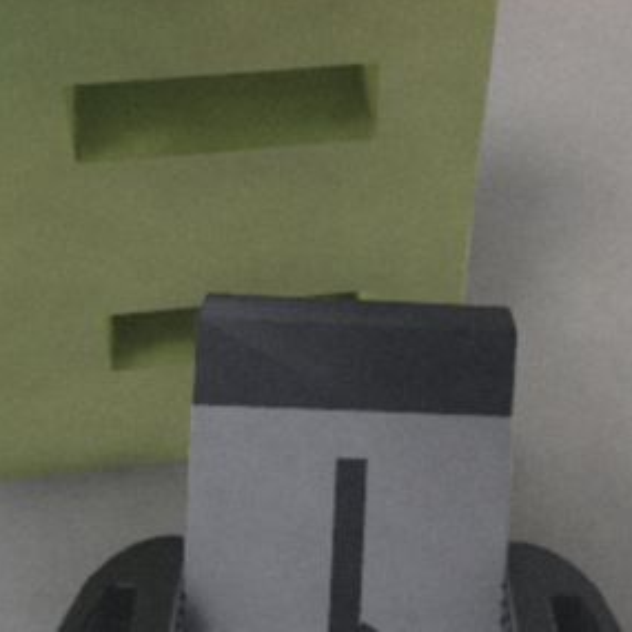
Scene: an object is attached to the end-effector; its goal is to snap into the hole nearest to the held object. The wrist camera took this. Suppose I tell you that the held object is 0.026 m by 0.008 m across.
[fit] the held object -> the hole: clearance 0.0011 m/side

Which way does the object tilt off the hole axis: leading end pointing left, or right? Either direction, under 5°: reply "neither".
right
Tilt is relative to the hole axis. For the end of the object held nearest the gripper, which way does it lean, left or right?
left
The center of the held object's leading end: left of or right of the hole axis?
right
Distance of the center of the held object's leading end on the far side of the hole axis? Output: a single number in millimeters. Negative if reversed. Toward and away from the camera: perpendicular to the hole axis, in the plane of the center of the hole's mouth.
0.5
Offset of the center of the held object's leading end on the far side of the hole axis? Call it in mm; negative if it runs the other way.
0.5
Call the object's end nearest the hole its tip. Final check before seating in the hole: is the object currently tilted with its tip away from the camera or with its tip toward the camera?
It is tilted with its tip 37° toward the camera.
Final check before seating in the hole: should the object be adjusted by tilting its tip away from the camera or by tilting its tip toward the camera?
It should be adjusted by tilting its tip 37° away from the camera.
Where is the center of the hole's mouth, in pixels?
(225, 113)
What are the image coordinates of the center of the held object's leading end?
(357, 299)
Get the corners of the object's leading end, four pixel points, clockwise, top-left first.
(199, 292), (205, 292), (504, 305), (516, 306)
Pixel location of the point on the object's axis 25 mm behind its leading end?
(343, 601)
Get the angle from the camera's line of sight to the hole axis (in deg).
46°
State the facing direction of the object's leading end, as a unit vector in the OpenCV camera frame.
[0.04, -1.00, 0.04]
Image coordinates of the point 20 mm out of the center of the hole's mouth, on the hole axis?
(244, 284)
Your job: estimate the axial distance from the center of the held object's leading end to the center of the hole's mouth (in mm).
22.9 mm
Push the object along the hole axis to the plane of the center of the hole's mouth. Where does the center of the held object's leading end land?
(324, 104)
